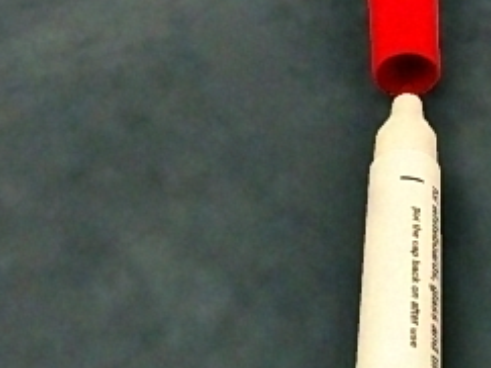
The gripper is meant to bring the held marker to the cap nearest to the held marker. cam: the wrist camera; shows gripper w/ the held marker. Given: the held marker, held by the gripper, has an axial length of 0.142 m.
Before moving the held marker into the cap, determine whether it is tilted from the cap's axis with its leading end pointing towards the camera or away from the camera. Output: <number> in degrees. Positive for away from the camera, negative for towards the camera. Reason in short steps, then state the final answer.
Leading end at (407,86)
50 mm back along its center line: (401,267)
If it were straight, that would be at (416,280)
The difference has a component of 12.4 px towards the camera
At about 2.62 px/mm, that's 12.4 / 2.62 = 4.7 mm
Its rear end leans asin(4.7 / 50) = 5° that way, so its leading end points away from the camera
Answer: 5

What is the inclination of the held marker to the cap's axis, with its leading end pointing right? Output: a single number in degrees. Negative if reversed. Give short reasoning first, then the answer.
Leading end at (407,86)
50 mm back along its center line: (401,267)
If it were straight, that would be at (416,280)
The difference has a component of 14.1 px left
At about 5.28 px/mm, that's 14.1 / 5.28 = 2.7 mm
Its rear end leans asin(2.7 / 50) = 3° that way, so its leading end points right
Answer: 3

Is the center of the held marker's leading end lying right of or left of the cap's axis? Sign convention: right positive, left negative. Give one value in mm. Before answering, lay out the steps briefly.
Leading end at (407,86), cap at (406,74)
Gap along the axis ≈ 3.5 mm
Pushed straight in, it lands at (407,74)
Its miss has a component of 0.8 px right
Scale that way ≈ 4.41 px/mm
Offset = 0.8 / 4.41 = 0.2 mm
Answer: 0.2
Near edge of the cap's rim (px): (405,53)
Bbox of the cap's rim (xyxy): [377, 54, 436, 94]
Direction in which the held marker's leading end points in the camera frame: [0.07, -0.78, 0.62]
